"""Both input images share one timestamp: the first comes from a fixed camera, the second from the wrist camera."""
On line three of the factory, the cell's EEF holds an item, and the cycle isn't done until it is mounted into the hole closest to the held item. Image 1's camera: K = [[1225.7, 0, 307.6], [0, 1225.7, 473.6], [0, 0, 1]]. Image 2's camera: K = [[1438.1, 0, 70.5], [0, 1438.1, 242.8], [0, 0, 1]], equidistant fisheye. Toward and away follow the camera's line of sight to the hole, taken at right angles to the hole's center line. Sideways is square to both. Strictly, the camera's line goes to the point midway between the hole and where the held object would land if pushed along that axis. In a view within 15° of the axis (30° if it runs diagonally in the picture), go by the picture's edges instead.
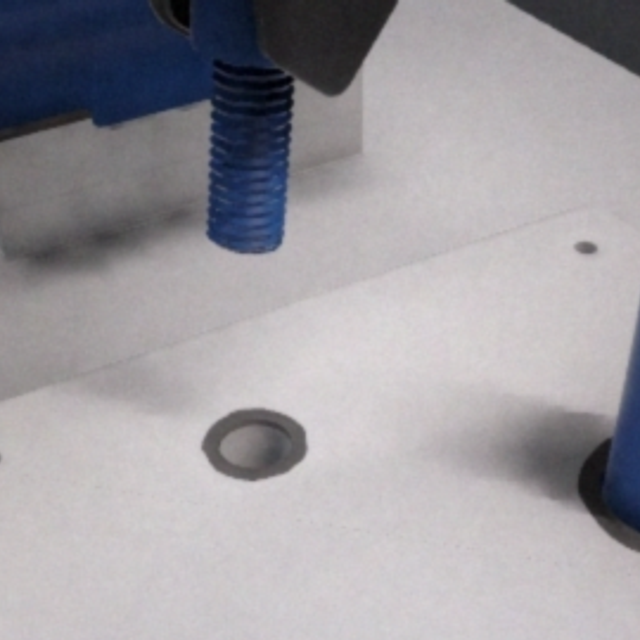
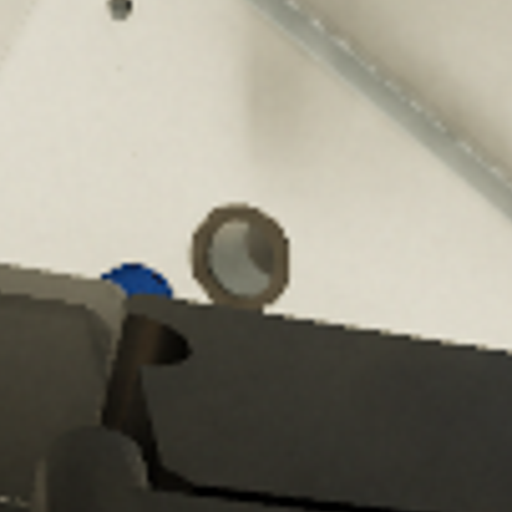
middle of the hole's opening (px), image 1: (255, 443)
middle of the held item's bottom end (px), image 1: (245, 239)
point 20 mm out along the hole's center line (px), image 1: (246, 305)
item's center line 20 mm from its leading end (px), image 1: (257, 50)
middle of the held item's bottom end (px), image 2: (137, 303)
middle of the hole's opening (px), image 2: (240, 259)
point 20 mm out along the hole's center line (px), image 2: (147, 298)
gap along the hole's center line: 26.4 mm
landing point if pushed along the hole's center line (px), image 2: (261, 251)
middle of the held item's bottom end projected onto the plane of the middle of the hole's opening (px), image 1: (256, 427)
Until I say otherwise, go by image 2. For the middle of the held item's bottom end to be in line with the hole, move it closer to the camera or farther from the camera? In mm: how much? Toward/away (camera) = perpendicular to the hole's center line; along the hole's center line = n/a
farther, 3.0 mm
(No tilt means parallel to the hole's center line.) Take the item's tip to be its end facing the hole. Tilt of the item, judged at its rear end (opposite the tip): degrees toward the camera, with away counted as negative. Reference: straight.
8°
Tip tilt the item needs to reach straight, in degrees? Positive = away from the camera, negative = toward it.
-8°
